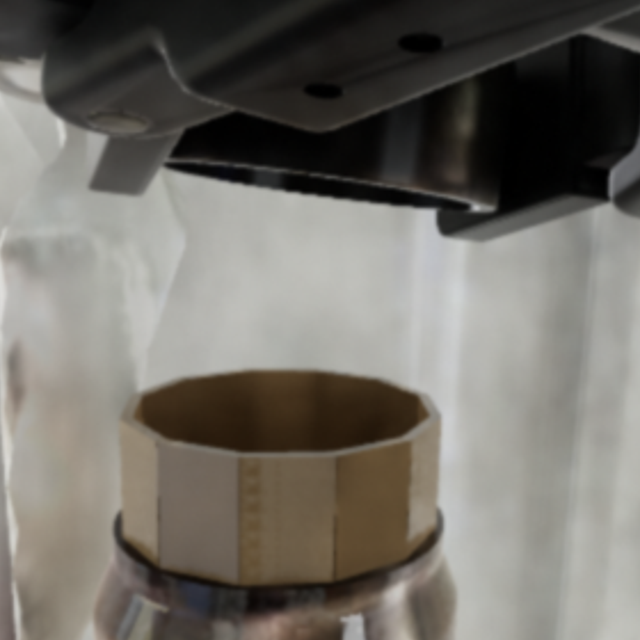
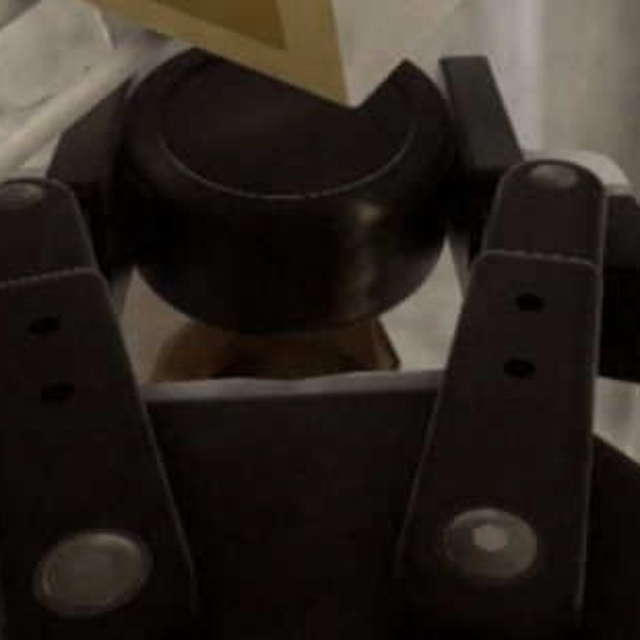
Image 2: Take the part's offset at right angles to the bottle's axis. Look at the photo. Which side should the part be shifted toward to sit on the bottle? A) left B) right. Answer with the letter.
A
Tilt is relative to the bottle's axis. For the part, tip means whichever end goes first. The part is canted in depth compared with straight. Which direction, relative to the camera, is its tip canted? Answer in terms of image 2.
Toward the camera
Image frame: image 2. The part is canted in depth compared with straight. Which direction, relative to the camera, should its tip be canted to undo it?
Away from the camera
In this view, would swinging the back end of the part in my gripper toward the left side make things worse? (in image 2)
No
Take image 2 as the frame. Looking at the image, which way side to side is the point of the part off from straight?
Left
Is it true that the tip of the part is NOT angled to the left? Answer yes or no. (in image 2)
no
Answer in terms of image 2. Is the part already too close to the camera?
No
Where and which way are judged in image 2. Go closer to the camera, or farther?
Closer.
